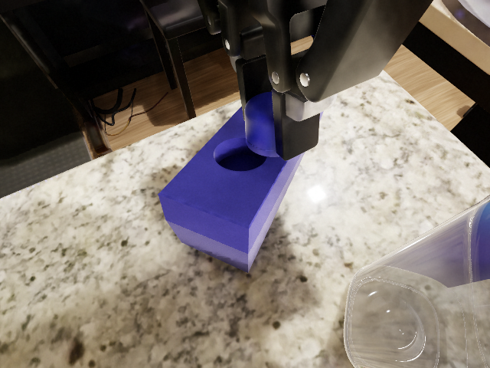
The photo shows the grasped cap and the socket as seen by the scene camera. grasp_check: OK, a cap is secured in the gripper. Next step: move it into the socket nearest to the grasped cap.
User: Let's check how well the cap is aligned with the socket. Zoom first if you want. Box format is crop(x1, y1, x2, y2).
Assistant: crop(160, 40, 370, 250)
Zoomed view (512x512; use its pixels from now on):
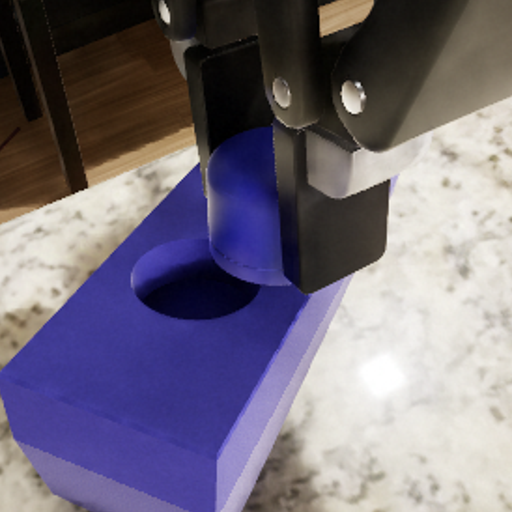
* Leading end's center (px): (277, 243)
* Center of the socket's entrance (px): (196, 276)
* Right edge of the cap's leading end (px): (345, 242)
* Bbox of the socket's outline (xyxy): [130, 238, 261, 320]
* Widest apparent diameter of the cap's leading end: 135 px
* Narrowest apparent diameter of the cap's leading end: 80 px
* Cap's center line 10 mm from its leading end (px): (277, 205)
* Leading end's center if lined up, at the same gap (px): (196, 233)
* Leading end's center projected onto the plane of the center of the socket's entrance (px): (273, 286)

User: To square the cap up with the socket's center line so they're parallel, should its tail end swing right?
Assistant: Yes

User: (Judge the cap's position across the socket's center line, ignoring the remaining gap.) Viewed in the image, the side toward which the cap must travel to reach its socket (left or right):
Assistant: Left

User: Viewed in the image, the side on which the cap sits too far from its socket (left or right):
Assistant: Right
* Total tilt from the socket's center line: 4 deg
